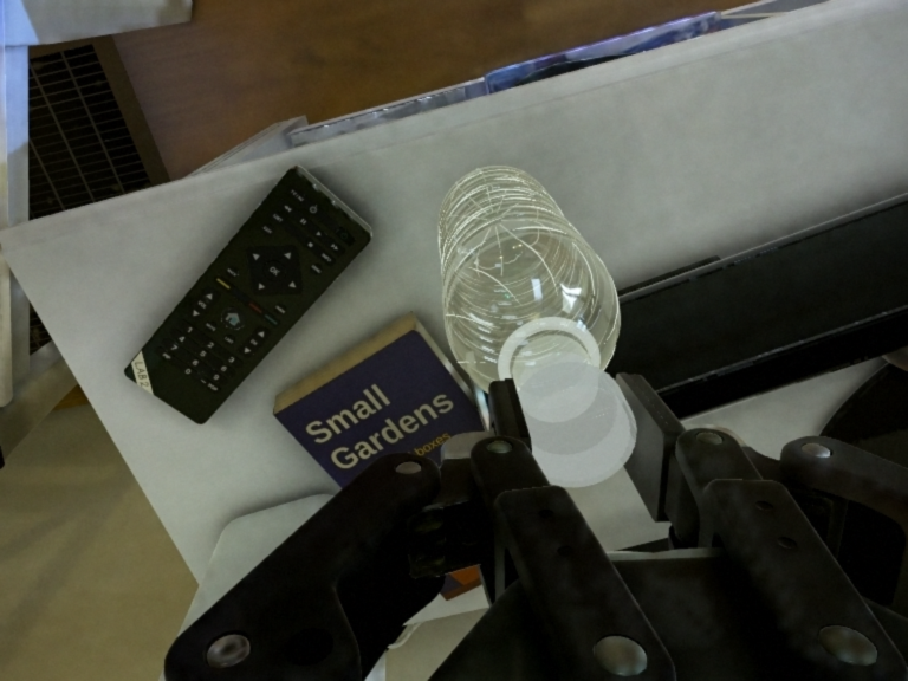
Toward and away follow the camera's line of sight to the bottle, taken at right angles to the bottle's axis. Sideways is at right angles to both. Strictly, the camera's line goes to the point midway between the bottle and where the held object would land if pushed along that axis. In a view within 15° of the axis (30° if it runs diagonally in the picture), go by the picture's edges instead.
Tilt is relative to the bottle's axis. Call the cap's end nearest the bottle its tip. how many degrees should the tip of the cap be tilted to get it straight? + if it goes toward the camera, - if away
+4°
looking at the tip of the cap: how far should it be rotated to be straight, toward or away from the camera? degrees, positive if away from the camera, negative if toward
-4°
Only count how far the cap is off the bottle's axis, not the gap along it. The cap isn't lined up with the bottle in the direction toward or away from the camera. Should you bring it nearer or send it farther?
Farther
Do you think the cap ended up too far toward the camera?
Yes
